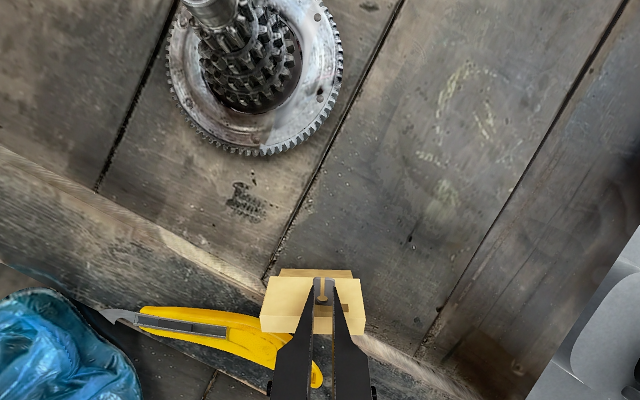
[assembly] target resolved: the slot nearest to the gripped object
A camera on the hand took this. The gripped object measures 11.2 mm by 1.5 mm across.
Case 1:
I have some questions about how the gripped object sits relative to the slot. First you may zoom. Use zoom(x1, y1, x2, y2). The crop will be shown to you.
zoom(260, 250, 360, 350)
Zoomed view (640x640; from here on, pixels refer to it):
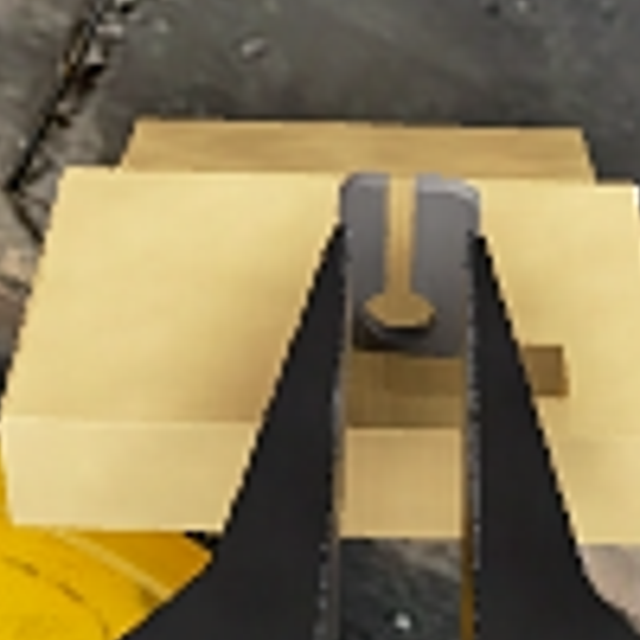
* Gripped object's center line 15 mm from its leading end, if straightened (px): (411, 218)
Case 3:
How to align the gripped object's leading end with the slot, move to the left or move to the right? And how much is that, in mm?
Right, 6 mm
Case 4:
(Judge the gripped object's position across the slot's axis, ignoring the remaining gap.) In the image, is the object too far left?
Yes
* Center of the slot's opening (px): (475, 368)
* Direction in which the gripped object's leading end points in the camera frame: [0.00, 0.88, 0.48]
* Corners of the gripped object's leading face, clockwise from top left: (343, 336), (472, 346), (472, 361), (341, 352)
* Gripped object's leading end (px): (407, 349)
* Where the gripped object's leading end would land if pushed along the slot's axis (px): (406, 359)
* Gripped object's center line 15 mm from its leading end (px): (409, 218)
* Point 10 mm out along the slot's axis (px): (480, 283)
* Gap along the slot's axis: 1 mm
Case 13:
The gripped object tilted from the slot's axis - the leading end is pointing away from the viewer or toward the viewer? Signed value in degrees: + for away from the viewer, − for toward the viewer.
+0.4
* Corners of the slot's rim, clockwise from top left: (384, 338), (564, 344), (569, 399), (382, 393)
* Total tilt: 0.9°
